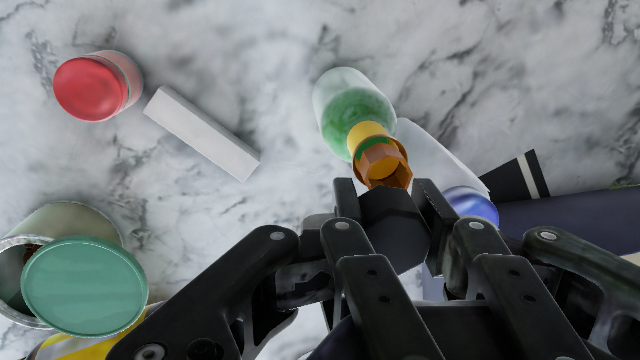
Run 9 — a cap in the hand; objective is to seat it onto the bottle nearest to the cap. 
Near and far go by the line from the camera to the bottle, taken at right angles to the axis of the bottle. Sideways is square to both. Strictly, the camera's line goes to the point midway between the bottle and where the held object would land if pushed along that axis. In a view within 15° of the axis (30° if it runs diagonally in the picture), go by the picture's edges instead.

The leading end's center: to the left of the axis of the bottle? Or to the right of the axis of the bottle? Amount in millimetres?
left, 9.1 mm

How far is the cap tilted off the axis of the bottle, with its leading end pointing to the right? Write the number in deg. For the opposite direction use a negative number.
+1

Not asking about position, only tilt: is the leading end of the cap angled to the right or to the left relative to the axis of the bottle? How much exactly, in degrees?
right, 1°
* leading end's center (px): (382,214)
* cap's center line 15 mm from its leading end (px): (390,235)
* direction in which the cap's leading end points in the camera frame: [-0.06, -0.41, 0.91]
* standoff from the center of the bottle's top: 32.2 mm
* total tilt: 2°
